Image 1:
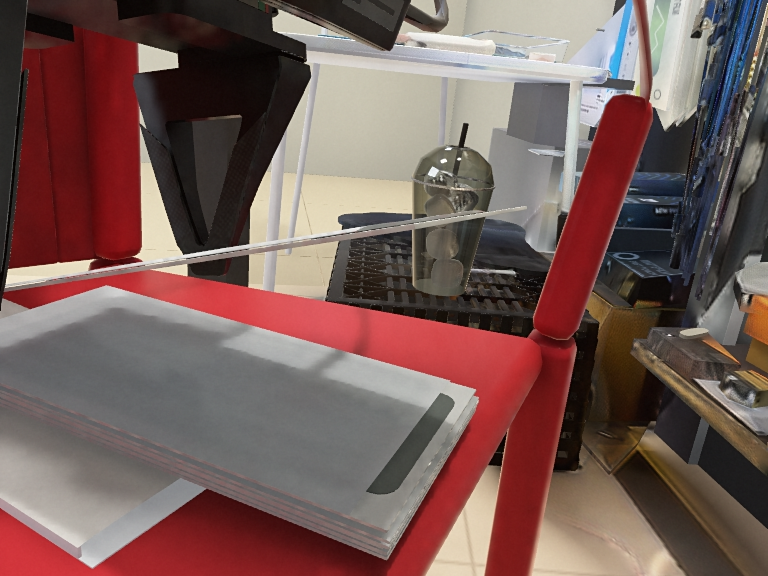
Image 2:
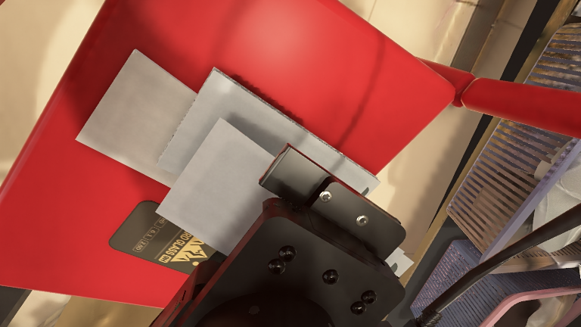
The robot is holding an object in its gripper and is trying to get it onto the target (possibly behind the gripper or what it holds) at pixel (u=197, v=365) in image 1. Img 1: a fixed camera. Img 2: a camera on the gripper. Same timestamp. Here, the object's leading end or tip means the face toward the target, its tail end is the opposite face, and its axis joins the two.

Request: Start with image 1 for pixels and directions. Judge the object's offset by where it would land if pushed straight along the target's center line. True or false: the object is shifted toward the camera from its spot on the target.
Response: True
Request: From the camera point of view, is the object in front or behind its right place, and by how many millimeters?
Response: In front, 25.7 mm
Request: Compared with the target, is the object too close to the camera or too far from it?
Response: Too close
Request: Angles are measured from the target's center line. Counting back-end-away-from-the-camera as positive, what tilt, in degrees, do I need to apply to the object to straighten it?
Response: -16.8 degrees
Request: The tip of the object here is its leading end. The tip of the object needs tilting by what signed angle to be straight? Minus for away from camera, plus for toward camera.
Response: -16.8°
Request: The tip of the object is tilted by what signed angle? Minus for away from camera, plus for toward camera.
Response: +16.8°
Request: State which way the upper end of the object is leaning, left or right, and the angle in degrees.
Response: Left, 10.0 degrees
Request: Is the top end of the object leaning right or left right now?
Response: Left
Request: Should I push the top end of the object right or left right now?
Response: Right
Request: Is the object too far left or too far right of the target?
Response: left
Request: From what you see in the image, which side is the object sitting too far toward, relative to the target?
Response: The left
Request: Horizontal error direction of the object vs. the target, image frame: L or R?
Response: L
